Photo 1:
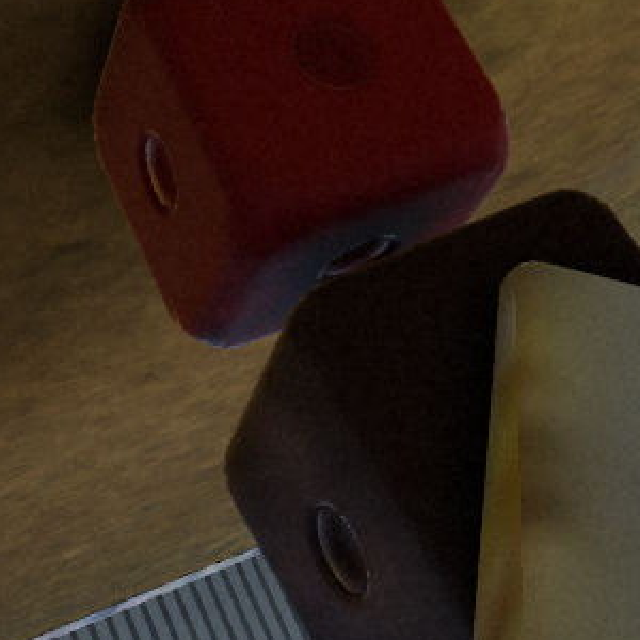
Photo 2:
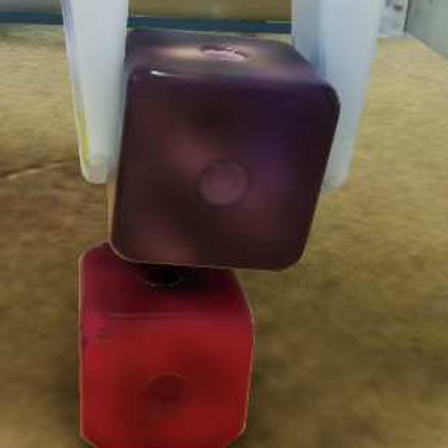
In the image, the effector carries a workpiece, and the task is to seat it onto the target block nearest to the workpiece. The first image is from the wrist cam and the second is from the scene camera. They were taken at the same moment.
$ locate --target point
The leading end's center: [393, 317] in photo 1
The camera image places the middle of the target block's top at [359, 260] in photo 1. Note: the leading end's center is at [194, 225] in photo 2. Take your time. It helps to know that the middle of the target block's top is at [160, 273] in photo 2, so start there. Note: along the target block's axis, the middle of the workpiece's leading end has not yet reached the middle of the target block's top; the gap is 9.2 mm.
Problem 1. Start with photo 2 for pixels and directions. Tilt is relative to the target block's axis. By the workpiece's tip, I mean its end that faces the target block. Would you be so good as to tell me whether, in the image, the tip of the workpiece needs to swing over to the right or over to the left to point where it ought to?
It needs to swing 5° over to the right.
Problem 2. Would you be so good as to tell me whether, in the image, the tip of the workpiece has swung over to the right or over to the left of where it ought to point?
It has swung 5° over to the left.
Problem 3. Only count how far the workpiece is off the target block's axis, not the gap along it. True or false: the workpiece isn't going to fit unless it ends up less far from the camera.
True
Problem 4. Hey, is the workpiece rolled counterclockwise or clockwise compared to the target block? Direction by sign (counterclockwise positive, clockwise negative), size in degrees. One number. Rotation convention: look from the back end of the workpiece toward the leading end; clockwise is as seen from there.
-1
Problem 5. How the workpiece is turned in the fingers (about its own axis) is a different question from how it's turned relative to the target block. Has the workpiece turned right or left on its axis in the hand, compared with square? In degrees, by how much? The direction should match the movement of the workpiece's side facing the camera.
1° right
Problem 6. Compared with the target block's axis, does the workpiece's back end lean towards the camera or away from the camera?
towards
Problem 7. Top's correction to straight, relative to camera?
2° away from the camera.
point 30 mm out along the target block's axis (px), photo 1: [493, 519]
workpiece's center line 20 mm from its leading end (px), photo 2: [210, 133]
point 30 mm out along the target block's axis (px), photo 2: [166, 132]
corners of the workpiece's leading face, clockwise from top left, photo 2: [108, 182], [260, 194], [300, 279], [110, 265]
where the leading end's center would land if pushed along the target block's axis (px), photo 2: [191, 265]
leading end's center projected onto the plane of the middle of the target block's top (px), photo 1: [353, 239]
